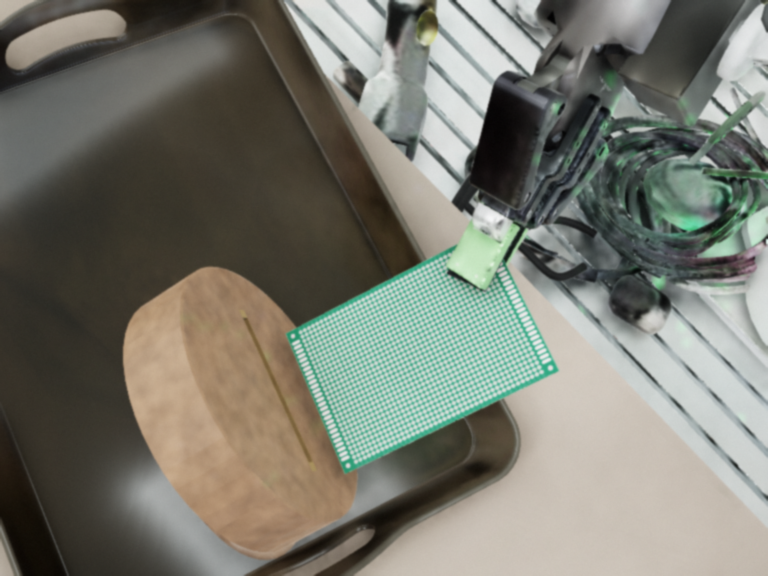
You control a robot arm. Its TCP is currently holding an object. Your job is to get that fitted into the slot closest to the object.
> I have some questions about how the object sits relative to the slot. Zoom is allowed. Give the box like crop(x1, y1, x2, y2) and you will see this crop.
crop(140, 106, 610, 576)
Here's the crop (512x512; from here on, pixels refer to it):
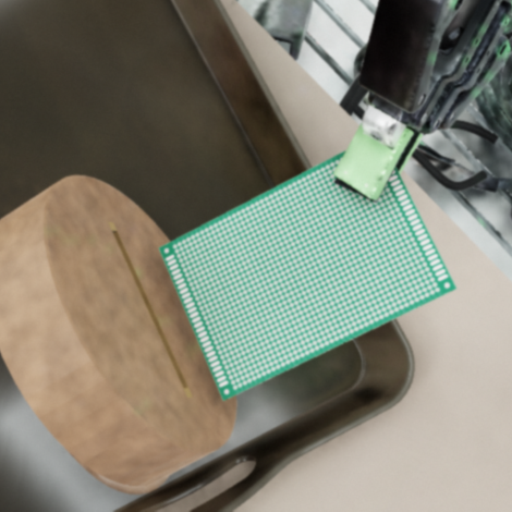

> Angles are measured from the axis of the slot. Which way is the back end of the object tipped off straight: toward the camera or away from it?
The back end is tipped away from the camera.

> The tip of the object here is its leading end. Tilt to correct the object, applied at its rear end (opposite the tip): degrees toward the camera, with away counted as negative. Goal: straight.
5°

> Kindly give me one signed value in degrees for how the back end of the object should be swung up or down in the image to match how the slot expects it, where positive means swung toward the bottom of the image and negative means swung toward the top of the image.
-3°

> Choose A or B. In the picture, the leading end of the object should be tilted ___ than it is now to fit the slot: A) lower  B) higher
A

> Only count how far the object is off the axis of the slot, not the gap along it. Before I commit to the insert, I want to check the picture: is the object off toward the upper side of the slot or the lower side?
It's off toward the lower side in the picture.

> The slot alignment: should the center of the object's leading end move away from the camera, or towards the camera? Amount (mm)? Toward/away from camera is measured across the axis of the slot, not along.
towards, 10.3 mm

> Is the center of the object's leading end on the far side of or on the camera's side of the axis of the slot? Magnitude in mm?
far side, 10.3 mm

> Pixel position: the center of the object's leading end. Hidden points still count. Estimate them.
[190, 322]

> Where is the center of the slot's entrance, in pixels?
[149, 307]

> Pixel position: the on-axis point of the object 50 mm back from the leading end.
[282, 276]

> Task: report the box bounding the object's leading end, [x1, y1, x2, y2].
[158, 248, 224, 400]

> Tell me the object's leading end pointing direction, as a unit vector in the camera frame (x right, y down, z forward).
[-0.87, 0.45, 0.18]

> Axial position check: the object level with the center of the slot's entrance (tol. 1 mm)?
no

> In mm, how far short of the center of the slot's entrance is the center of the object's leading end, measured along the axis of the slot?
9.9 mm

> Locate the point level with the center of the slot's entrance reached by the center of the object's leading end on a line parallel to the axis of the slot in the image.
[173, 332]
